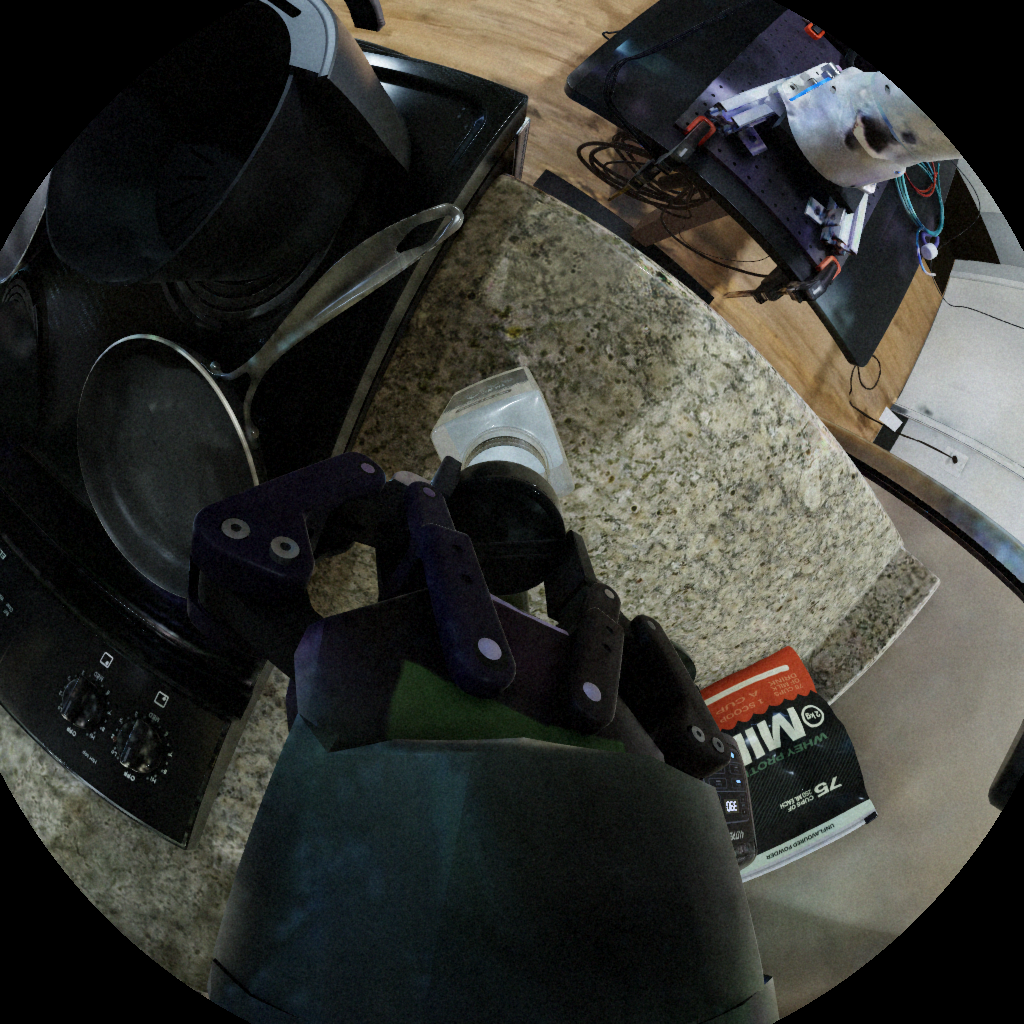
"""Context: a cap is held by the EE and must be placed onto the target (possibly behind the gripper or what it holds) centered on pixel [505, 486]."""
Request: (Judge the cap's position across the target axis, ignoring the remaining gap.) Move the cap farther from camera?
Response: Yes
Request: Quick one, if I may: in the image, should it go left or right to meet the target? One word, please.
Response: right
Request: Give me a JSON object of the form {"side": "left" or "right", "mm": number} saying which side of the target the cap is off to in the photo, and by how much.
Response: {"side": "left", "mm": 3}
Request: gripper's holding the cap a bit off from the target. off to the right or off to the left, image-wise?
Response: to the left
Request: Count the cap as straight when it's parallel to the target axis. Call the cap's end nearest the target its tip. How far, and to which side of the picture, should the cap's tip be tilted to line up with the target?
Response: 3° to the left
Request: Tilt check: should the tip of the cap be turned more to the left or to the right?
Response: left
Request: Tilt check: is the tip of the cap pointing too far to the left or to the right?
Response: right
